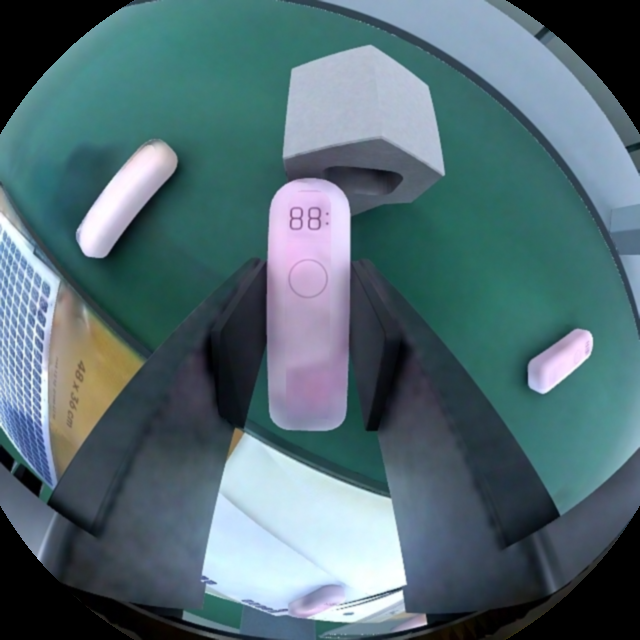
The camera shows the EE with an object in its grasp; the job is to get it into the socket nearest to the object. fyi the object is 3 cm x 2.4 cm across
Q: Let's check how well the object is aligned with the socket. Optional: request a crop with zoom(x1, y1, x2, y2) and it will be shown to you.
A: zoom(170, 100, 510, 440)
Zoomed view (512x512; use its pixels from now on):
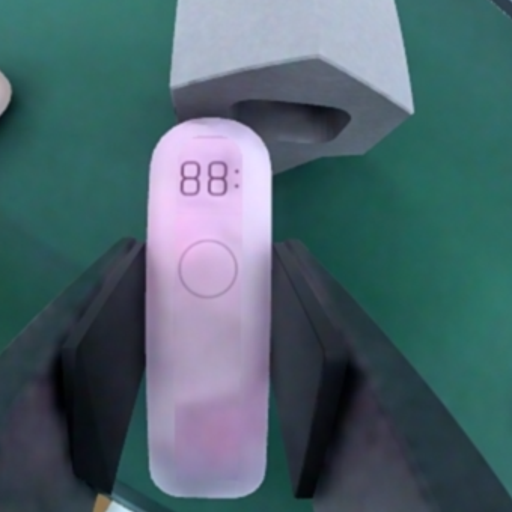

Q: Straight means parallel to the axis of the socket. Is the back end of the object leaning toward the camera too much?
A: Yes

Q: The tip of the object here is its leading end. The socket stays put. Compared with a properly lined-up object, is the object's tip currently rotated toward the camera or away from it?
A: The tip is rotated 2.0° away from the camera.

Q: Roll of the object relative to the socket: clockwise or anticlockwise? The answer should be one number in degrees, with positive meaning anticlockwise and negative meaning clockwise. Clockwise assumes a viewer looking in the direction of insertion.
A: +1.3

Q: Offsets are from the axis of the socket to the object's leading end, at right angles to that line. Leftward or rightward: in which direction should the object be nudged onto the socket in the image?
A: Rightward

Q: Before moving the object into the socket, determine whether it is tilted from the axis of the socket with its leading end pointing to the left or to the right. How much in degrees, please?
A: Left, 0.5°

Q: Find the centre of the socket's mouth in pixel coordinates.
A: (286, 123)

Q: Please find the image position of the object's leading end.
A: (212, 129)

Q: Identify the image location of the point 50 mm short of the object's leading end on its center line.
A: (208, 314)

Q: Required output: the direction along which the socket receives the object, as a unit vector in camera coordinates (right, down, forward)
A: [0.02, -0.99, -0.11]

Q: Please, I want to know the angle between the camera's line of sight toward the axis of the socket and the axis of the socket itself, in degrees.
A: 65.2°

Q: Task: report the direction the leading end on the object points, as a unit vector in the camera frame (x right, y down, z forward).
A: [0.01, -1.00, -0.07]

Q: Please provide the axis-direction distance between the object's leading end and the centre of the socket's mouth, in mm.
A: 2.1 mm

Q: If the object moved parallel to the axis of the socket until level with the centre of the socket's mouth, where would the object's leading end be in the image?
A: (212, 122)

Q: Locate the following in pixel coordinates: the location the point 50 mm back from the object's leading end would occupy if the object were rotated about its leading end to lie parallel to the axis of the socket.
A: (207, 314)
